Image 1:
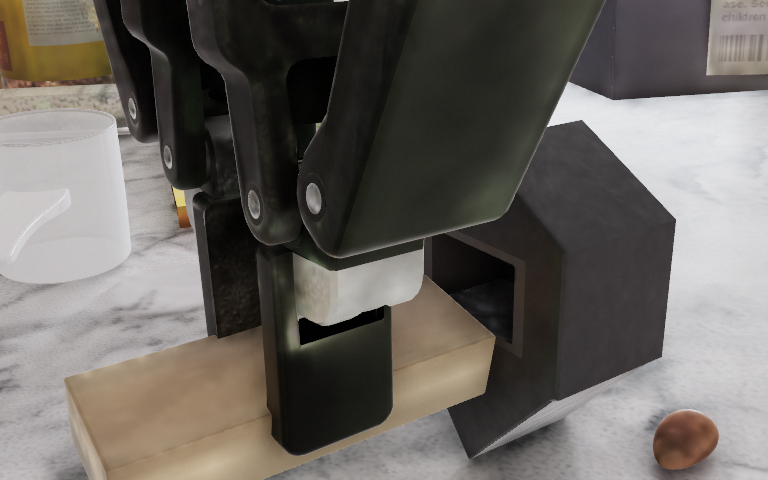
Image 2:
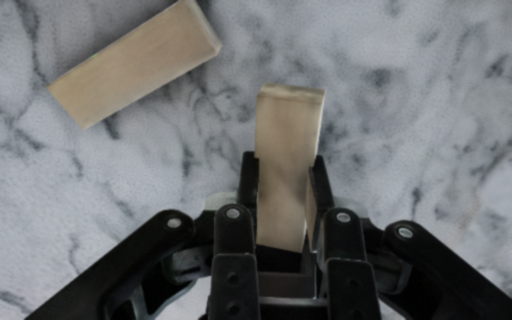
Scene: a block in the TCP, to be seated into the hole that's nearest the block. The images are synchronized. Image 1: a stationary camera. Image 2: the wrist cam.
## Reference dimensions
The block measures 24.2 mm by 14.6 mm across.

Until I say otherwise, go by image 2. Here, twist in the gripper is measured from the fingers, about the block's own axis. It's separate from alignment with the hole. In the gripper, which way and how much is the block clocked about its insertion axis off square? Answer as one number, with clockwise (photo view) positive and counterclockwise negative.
13°
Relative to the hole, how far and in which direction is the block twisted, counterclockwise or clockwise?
It's twisted 12° clockwise.
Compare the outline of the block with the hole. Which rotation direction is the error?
Clockwise
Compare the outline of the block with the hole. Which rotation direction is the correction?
Counterclockwise
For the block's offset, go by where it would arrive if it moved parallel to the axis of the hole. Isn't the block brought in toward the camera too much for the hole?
No
